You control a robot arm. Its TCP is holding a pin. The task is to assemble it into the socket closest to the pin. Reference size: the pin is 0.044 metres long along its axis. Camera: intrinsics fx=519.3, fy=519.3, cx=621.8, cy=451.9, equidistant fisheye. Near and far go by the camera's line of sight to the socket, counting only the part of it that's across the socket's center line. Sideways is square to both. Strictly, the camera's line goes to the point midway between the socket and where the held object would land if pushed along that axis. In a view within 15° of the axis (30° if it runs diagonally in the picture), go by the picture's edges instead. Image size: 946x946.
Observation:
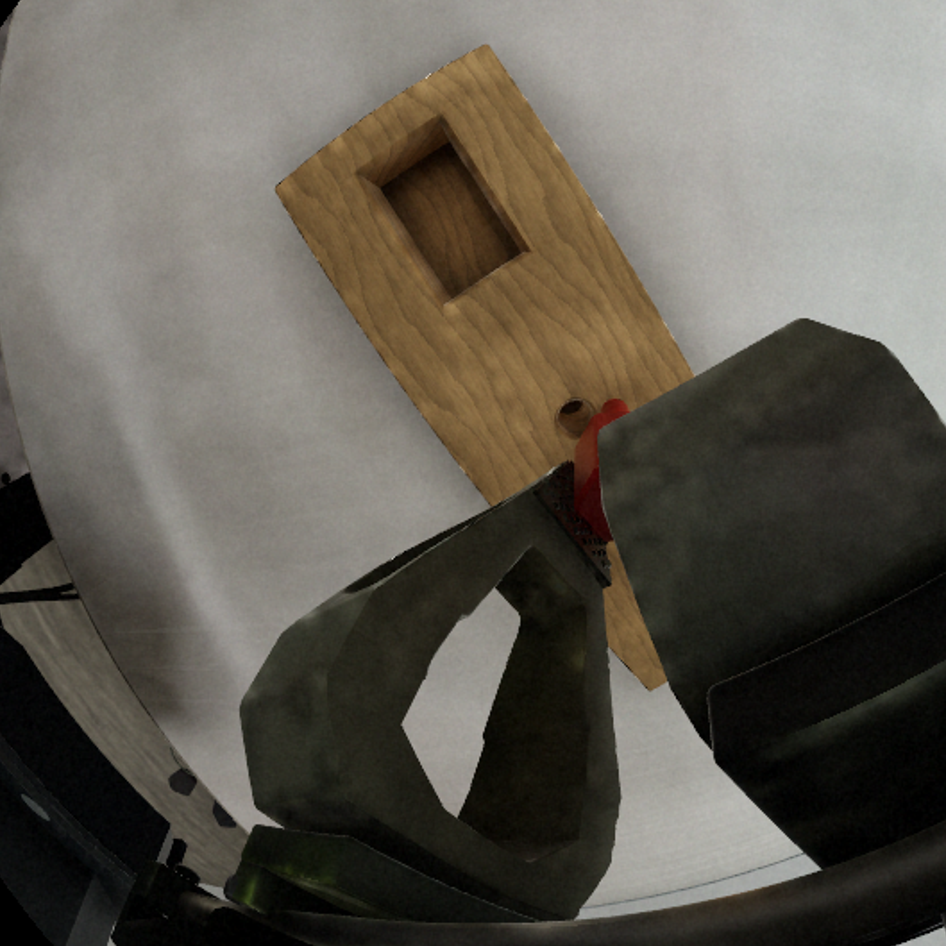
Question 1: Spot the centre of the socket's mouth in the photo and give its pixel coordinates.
(576, 418)
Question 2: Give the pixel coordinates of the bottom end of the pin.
(613, 403)
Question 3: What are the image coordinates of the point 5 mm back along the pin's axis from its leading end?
(614, 412)
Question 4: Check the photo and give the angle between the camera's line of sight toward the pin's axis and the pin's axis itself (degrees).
24
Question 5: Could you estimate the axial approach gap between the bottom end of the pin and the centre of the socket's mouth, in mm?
2
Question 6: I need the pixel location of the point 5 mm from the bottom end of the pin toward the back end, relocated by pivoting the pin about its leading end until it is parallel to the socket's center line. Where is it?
(617, 408)
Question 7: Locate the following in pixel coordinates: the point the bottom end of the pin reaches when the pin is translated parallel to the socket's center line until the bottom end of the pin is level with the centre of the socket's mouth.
(612, 402)
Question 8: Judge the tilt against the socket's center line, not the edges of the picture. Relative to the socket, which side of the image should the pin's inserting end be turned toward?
Left
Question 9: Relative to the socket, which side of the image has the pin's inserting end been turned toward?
Right
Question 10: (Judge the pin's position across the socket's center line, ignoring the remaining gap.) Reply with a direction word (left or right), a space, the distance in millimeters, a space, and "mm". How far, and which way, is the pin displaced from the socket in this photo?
right 10 mm
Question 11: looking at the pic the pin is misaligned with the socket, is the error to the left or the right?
to the right
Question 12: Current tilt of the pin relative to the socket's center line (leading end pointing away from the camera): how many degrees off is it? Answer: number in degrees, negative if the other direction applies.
-7
